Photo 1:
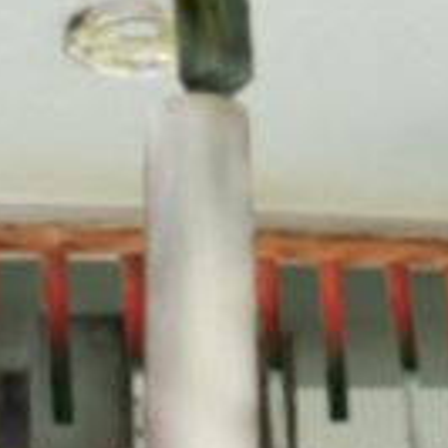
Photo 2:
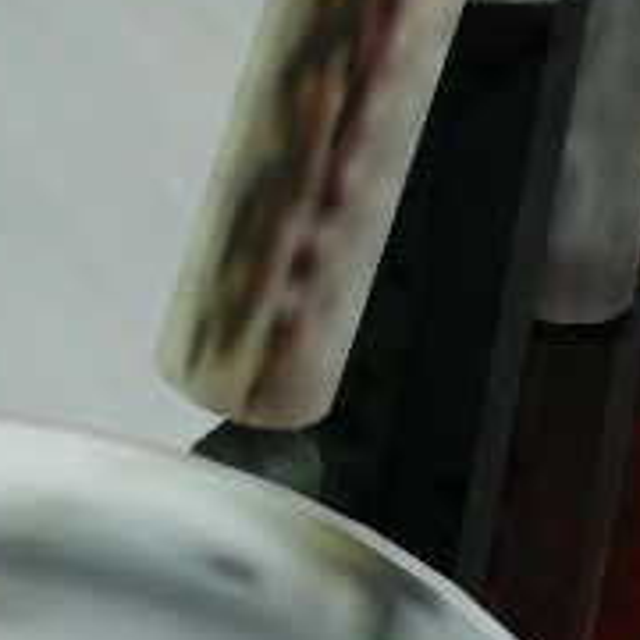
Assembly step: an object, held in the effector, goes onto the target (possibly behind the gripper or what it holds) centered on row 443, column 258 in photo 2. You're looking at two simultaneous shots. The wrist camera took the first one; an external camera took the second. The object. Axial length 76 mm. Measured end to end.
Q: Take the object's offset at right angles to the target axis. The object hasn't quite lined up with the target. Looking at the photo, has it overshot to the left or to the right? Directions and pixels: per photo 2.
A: It has overshot to the left.

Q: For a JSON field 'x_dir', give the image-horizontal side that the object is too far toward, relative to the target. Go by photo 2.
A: left

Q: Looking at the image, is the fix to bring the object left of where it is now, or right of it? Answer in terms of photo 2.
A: The fix is to bring it right.

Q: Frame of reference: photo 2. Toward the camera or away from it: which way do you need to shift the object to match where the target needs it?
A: Toward

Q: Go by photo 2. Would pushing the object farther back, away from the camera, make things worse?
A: Yes

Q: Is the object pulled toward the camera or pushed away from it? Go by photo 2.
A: pushed

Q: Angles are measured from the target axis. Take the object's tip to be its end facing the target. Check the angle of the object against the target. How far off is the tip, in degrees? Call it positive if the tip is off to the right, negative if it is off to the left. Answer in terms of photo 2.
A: -8°

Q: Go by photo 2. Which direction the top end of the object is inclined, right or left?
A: It is inclined to the right.

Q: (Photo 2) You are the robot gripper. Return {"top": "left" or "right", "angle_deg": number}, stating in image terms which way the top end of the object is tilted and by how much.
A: {"top": "right", "angle_deg": 8}
